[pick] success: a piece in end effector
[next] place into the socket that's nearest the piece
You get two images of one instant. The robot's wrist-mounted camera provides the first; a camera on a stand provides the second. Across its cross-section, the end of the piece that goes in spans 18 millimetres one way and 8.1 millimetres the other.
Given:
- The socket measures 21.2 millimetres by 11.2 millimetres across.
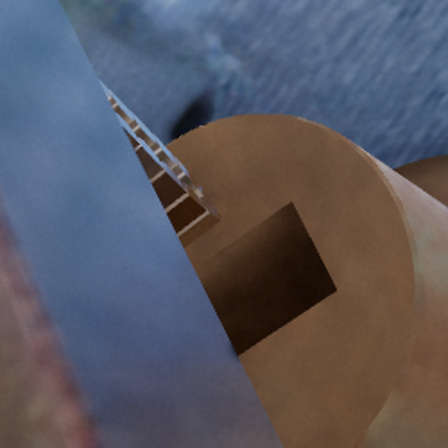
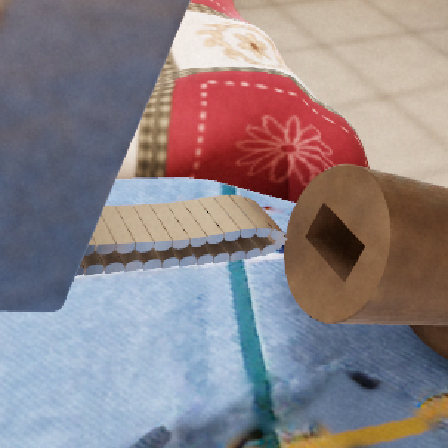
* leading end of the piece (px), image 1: (143, 267)
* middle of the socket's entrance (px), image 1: (234, 298)
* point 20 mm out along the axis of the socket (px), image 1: (136, 255)
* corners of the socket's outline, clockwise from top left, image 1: (139, 305), (292, 201), (337, 290), (177, 396)
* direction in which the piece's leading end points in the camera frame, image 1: [0.54, 0.61, 0.58]
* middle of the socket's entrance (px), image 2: (333, 241)
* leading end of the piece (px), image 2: (271, 223)
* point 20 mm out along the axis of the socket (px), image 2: (272, 233)
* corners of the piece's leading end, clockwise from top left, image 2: (258, 199), (288, 231), (285, 249), (255, 216)
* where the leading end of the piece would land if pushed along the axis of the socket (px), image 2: (336, 233)
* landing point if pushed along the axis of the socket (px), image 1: (248, 312)
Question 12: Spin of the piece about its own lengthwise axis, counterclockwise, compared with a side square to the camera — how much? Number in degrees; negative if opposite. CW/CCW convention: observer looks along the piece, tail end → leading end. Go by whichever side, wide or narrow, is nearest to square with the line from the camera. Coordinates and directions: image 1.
-17
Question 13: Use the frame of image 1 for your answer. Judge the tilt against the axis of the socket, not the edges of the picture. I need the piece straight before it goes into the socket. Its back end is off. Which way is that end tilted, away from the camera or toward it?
Away from the camera.
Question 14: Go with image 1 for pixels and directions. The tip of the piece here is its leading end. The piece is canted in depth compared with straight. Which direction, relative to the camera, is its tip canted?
Toward the camera
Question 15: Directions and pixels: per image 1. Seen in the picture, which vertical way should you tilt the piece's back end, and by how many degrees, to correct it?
Down, 13°
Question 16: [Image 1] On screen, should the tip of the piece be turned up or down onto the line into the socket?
up
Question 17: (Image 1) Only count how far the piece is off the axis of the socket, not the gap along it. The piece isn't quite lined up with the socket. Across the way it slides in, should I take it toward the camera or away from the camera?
away
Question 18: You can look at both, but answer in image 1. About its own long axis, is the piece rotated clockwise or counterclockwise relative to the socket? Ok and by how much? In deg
counterclockwise, 7°
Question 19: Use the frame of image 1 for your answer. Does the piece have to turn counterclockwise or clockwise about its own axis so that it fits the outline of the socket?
clockwise
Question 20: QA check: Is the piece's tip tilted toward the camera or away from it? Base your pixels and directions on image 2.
The tip is tilted 11° toward the camera.
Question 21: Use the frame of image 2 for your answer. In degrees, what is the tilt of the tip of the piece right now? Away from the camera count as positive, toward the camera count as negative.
-11°
